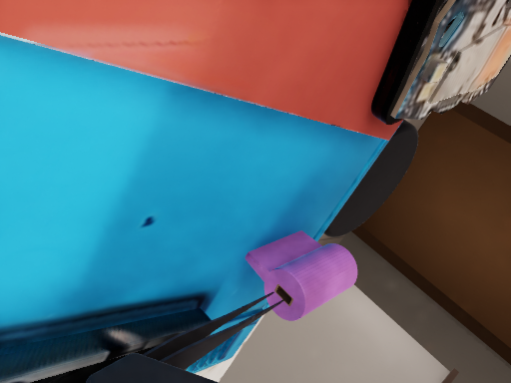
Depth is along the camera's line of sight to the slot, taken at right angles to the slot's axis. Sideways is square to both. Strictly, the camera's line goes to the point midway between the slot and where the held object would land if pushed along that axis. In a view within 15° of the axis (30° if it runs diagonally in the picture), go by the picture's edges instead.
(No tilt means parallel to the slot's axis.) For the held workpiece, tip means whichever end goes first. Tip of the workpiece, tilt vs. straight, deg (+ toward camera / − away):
-5°
